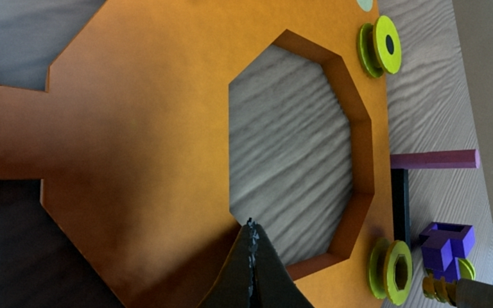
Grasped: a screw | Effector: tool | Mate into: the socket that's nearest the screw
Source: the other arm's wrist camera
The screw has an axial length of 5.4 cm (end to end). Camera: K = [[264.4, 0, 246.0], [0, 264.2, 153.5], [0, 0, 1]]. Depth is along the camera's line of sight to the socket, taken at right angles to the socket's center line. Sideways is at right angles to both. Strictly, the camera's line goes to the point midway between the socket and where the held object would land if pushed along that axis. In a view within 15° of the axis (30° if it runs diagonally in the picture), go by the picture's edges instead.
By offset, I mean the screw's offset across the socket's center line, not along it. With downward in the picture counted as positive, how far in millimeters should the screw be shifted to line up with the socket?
-2.8 mm

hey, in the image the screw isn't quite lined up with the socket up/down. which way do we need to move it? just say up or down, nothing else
up
